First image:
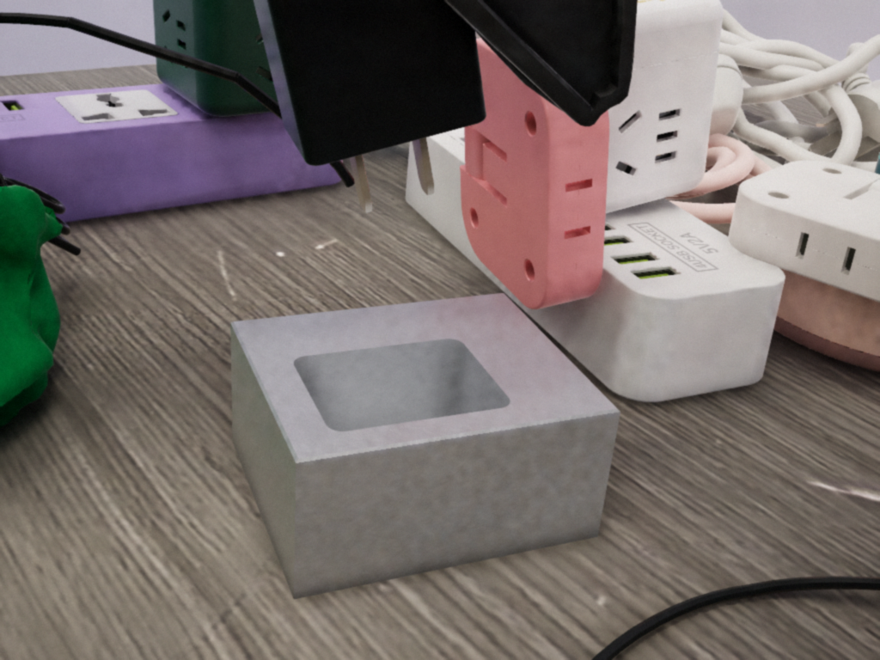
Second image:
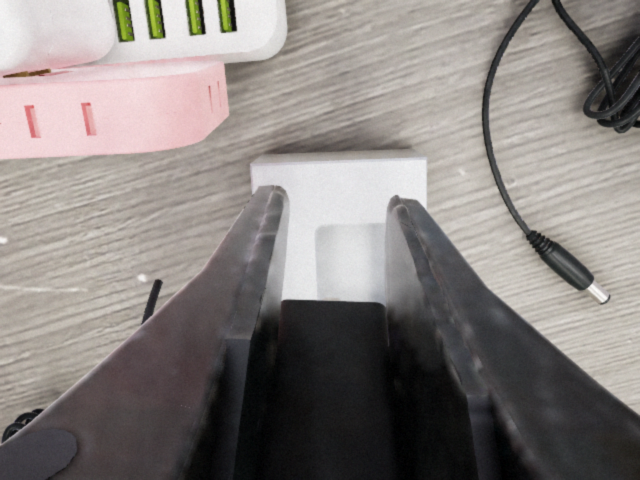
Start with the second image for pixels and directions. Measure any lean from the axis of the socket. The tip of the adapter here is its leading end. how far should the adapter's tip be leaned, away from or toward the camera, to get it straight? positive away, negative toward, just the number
+14°
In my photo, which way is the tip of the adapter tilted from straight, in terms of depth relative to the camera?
Toward the camera
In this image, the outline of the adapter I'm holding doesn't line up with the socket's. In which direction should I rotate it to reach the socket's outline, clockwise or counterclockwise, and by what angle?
Counterclockwise, 4°.
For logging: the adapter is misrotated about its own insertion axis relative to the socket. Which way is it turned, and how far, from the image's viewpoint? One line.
clockwise 4 degrees
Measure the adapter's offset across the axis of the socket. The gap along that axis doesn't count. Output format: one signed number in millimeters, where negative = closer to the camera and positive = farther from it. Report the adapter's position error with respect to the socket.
-1.1
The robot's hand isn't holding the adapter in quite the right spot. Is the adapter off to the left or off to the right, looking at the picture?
It's off to the left.
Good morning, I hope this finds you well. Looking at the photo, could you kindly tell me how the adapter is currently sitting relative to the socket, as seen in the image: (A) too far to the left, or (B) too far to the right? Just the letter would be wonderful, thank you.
A
